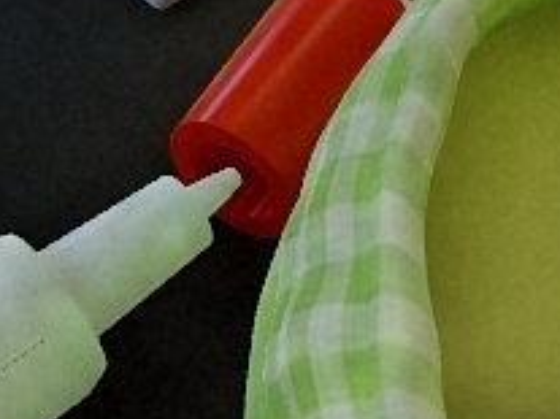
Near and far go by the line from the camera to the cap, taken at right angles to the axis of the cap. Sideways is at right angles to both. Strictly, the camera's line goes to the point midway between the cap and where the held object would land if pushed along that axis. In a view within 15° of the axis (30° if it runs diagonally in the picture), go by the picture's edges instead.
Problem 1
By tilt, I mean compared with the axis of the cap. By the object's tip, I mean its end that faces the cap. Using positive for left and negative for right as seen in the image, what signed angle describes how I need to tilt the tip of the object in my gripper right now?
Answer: 13.1°
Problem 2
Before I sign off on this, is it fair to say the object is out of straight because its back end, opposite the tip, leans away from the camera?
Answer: Yes
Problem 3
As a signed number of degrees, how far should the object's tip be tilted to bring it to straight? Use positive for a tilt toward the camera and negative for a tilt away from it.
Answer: -9.9°
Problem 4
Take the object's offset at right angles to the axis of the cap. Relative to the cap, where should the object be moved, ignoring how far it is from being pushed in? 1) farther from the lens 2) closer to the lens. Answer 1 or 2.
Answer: 1
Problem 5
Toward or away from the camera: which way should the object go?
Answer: Away from the camera
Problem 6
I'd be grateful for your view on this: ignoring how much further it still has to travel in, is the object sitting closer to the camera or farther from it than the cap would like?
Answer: closer
